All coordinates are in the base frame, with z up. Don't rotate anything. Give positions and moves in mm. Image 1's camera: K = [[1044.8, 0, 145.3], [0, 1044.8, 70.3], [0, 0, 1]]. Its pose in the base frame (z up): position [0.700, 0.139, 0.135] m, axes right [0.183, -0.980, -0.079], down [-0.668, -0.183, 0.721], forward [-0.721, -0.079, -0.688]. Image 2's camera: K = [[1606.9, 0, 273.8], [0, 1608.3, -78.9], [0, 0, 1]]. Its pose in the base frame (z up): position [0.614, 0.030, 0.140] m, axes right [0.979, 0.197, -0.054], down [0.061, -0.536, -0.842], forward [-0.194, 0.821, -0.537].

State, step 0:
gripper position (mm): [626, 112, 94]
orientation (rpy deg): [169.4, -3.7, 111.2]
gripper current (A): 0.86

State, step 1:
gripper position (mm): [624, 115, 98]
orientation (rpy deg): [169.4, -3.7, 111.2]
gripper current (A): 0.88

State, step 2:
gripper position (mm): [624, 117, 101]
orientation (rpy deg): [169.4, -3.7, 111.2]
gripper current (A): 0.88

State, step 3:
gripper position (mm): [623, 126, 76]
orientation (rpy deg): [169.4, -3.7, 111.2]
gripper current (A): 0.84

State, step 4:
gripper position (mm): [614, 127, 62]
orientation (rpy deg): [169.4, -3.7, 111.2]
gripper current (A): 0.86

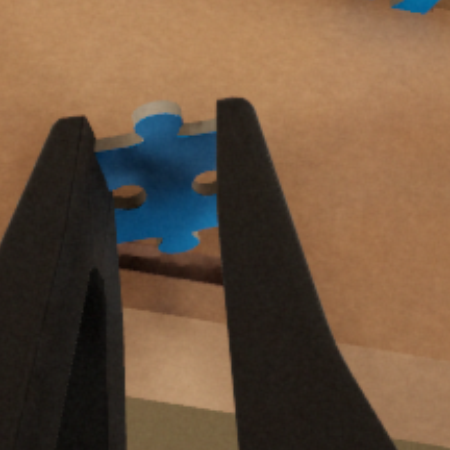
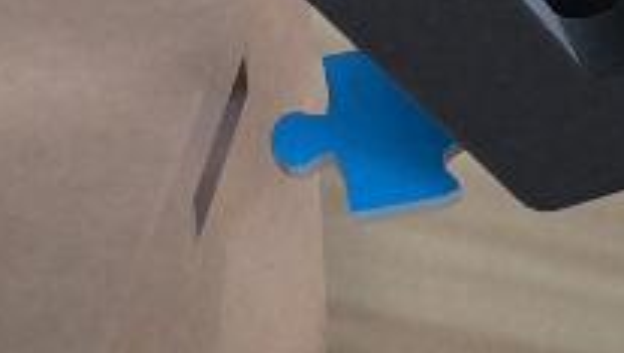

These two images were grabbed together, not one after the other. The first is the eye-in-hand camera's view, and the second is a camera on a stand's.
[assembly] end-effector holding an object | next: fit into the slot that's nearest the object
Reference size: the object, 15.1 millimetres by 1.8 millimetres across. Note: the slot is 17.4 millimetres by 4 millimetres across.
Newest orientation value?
[169.4, -3.7, 111.2]
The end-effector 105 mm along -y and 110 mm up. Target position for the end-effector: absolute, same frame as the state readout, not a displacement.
[614, 22, 172]
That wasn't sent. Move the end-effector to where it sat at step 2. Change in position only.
[10, -10, 39]
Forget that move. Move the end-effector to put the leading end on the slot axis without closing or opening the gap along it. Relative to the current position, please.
[0, 0, 0]
